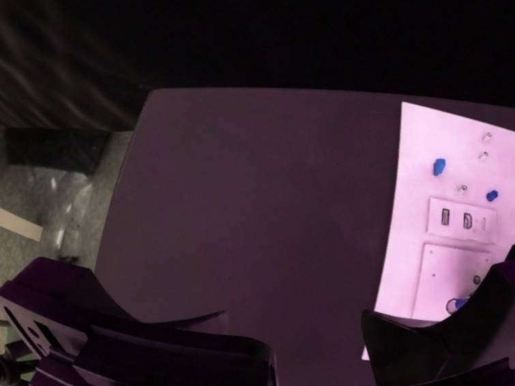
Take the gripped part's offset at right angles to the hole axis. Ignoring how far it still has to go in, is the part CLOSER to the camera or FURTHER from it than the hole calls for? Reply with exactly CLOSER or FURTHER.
FURTHER
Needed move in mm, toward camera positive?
7.6 mm
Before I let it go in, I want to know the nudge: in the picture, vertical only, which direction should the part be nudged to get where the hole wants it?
Down
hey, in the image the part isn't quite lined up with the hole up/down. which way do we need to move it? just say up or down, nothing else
down
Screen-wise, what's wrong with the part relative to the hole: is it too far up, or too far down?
It's too far up on the screen.
